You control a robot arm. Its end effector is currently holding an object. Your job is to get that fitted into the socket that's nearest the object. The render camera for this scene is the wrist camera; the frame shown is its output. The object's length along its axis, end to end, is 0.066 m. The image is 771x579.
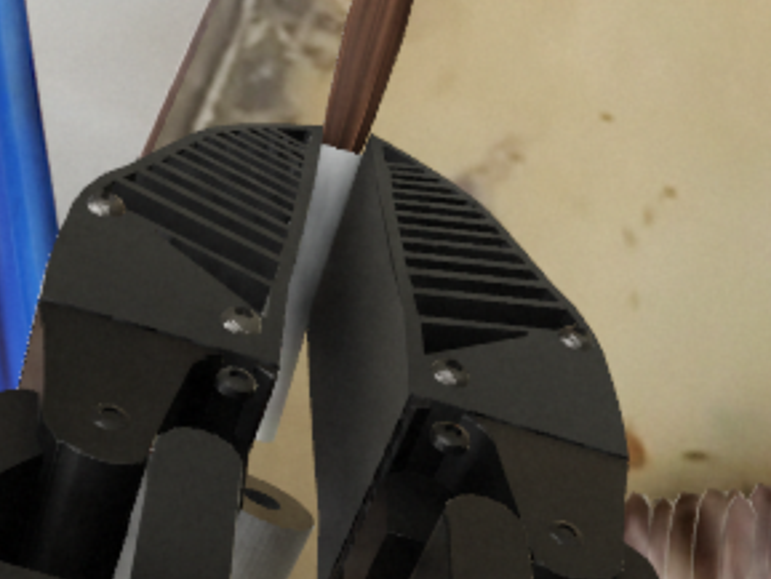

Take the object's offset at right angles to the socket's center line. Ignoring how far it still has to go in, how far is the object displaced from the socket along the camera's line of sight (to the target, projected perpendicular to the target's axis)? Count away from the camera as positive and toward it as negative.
-4.0 mm
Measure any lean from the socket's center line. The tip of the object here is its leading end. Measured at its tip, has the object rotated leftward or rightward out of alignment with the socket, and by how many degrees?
Rightward, 10°
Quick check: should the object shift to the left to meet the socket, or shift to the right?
It should shift to the right.
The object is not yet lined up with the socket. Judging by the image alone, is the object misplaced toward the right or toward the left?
Toward the left
